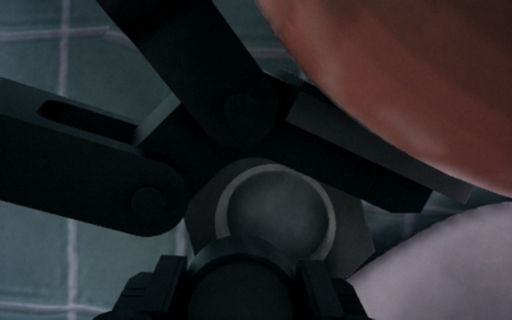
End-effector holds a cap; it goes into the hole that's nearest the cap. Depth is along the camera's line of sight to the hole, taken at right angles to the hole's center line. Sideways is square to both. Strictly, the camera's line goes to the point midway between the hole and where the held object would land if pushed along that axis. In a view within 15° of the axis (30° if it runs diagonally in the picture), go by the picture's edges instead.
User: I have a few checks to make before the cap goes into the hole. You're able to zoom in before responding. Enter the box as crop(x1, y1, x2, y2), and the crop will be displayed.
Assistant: crop(130, 80, 370, 320)
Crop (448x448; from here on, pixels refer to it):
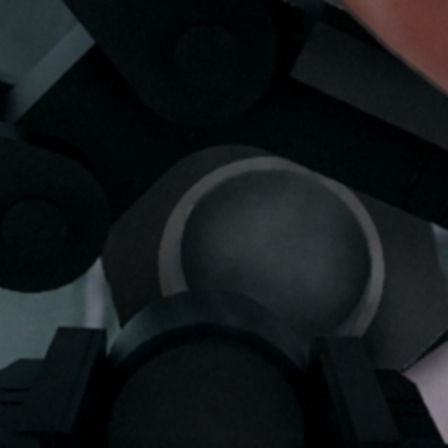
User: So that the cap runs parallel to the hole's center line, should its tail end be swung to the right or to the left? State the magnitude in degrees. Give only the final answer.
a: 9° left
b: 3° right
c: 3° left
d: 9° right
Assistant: a
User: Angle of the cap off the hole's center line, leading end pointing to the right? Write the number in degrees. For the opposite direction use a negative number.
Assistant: -9
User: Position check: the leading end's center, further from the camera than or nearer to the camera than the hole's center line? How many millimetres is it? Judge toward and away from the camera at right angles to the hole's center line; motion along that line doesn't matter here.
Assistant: 18 mm further
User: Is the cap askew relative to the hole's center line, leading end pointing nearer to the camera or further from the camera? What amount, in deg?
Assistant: 1° nearer
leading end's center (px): (206, 386)
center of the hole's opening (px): (269, 269)
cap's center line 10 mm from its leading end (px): (206, 415)
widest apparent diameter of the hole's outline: 203 px
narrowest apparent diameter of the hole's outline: 196 px
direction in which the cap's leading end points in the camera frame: [-0.03, -0.18, 0.98]
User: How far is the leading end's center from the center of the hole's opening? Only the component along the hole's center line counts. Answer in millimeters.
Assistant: Can't tell exactly from nearly end-on: about 0 to 15 mm. A look from the side would settle it.
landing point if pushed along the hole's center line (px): (215, 365)
